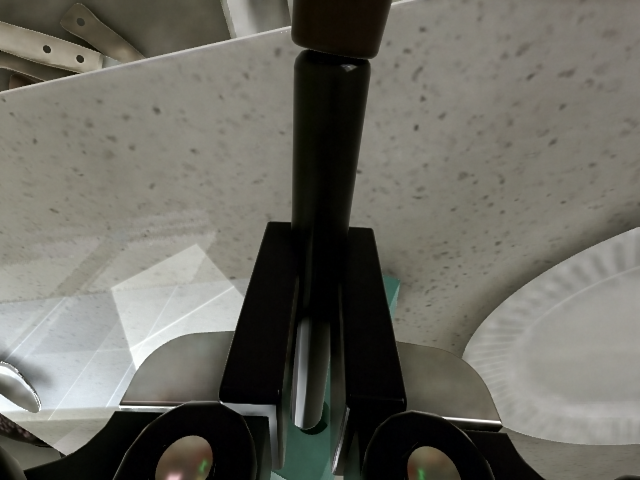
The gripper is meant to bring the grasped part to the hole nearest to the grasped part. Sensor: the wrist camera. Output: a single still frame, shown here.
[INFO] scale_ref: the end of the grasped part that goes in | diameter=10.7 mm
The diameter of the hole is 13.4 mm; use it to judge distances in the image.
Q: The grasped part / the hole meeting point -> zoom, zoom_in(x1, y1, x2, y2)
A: zoom_in(200, 310, 370, 480)
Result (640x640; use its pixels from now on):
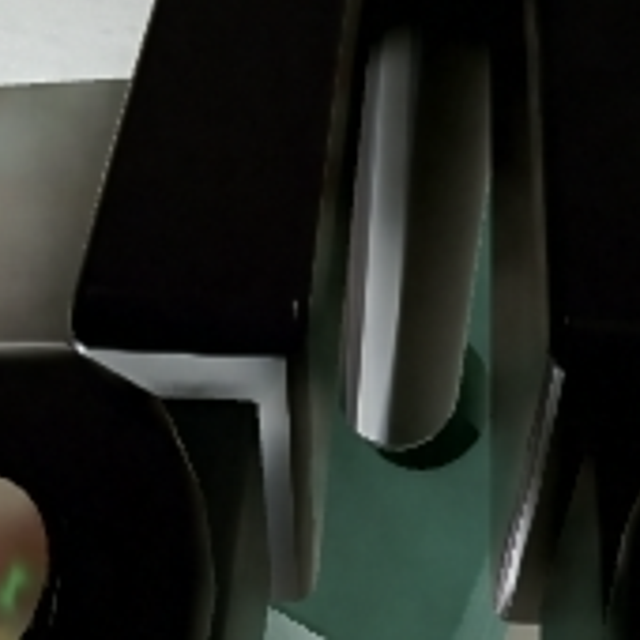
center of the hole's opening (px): (422, 395)
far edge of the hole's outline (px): (417, 326)
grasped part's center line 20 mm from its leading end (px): (404, 268)
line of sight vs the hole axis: 25°
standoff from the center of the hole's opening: 13.8 mm
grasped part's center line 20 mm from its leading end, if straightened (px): (385, 264)
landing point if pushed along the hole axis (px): (401, 463)
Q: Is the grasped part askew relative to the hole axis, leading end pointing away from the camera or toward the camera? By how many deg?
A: away, 1°
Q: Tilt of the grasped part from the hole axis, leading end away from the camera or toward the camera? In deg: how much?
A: away, 1°
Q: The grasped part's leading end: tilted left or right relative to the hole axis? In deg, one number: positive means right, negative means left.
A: -4
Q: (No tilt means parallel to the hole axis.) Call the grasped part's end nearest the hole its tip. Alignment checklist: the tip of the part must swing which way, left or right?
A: right
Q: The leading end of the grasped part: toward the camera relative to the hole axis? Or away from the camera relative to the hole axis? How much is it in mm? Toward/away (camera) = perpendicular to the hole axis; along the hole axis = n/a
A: toward, 5.9 mm
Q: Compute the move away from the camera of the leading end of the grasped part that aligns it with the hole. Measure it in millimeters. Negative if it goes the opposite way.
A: 5.9
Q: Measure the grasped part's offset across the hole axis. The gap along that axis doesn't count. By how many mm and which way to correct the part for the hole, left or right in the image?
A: 2.4 mm right
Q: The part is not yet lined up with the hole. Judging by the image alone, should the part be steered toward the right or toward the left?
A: Toward the right
